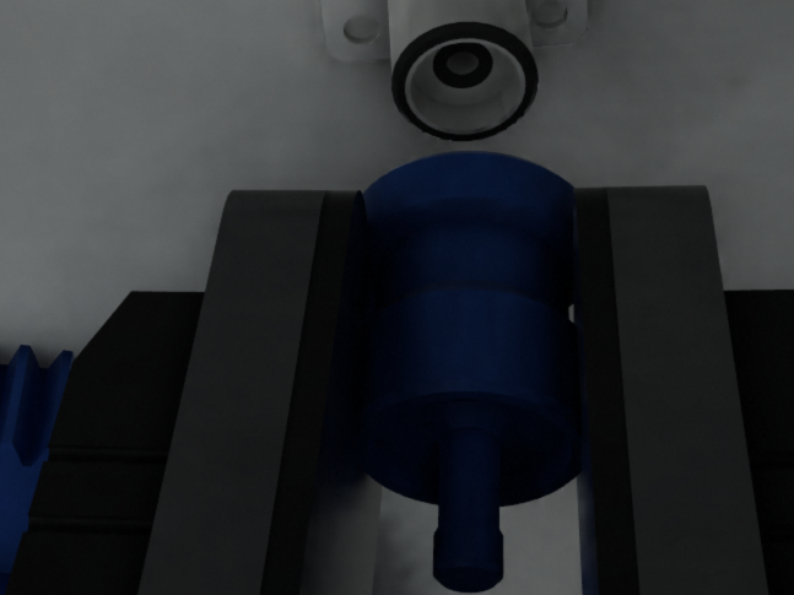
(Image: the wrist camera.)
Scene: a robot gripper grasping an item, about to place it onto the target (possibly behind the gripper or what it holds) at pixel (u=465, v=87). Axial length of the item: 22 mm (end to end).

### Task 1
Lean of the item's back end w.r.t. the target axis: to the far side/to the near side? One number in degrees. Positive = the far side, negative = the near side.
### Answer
12
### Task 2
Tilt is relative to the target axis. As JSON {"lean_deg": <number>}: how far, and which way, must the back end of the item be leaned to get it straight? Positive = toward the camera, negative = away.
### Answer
{"lean_deg": 12}
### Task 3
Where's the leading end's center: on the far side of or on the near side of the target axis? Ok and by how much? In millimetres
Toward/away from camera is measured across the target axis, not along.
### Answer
far side, 6 mm
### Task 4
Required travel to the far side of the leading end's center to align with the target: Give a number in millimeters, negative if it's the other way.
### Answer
-6
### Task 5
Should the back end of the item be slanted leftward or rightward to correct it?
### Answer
It should be slanted rightward.
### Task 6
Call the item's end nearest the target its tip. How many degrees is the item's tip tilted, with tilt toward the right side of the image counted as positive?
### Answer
5°
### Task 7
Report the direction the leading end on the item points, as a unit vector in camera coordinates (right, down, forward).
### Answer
[0.06, -0.74, 0.67]
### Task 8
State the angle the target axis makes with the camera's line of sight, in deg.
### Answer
37°
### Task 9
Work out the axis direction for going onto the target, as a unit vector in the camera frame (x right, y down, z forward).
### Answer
[-0.01, -0.59, 0.81]
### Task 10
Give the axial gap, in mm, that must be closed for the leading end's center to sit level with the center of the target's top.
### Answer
5 mm
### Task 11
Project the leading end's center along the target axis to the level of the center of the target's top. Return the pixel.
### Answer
(466, 165)
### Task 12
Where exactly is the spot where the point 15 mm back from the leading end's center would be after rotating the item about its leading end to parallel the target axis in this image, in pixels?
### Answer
(492, 421)
